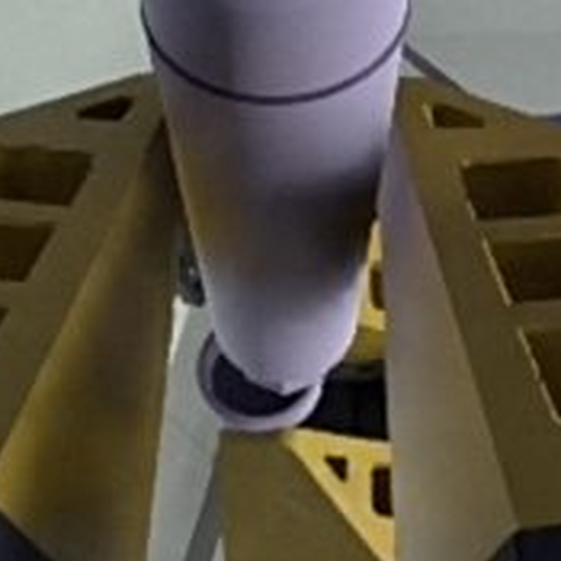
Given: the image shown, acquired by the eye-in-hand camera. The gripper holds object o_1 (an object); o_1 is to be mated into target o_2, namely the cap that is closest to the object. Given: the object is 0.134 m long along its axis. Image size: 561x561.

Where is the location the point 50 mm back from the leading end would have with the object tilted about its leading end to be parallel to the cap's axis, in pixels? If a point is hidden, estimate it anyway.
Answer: (280, 249)
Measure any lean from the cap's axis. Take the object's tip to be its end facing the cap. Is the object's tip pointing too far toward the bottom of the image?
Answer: Yes
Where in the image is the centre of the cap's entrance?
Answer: (258, 366)
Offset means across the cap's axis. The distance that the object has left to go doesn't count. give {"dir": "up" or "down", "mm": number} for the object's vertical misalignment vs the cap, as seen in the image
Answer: {"dir": "up", "mm": 3}
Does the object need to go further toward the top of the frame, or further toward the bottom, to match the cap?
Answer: Further toward the bottom
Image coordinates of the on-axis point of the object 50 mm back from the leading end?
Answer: (281, 216)
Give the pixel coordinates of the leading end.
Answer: (285, 347)
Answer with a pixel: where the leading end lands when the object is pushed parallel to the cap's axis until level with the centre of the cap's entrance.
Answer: (285, 352)
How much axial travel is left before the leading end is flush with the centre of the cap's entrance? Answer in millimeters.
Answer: Hard to tell when looking along the axis: roughly 0 to 9 mm. A side view would help.
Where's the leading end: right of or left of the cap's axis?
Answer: Right
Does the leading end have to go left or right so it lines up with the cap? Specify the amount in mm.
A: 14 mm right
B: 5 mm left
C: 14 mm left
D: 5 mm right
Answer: B
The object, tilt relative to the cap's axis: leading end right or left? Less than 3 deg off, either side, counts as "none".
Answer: none
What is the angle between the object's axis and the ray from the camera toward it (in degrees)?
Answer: 18 deg
